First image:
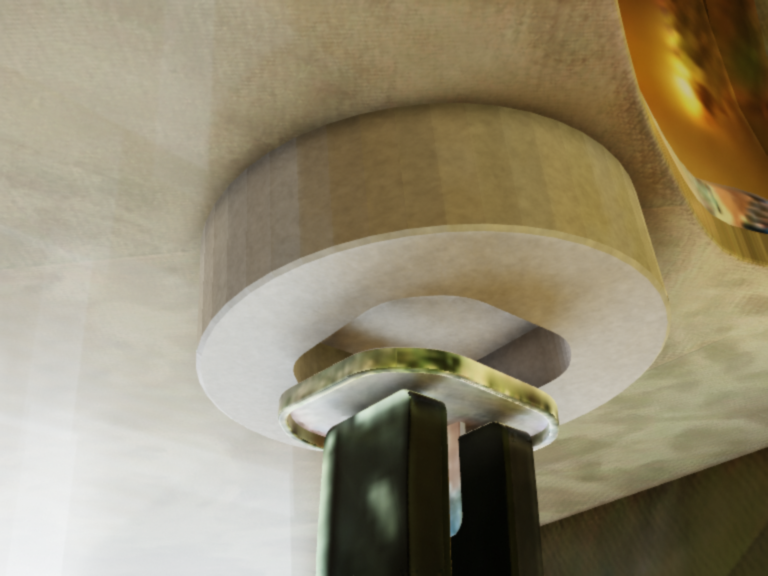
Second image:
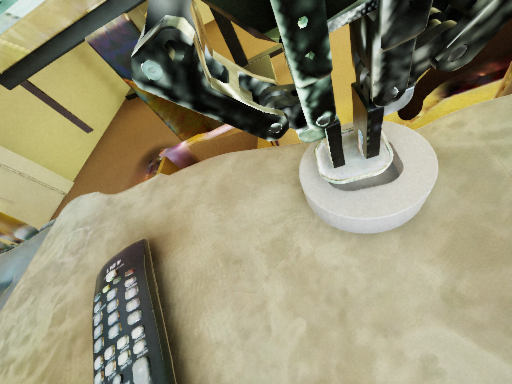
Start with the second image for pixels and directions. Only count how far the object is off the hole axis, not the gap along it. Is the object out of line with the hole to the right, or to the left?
left

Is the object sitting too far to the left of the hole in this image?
Yes

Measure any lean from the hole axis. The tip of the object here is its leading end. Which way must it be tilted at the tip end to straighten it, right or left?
left

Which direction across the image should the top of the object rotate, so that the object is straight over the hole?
Right

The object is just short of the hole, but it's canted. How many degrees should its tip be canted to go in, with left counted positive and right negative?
+2°

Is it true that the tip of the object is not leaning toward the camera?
Yes
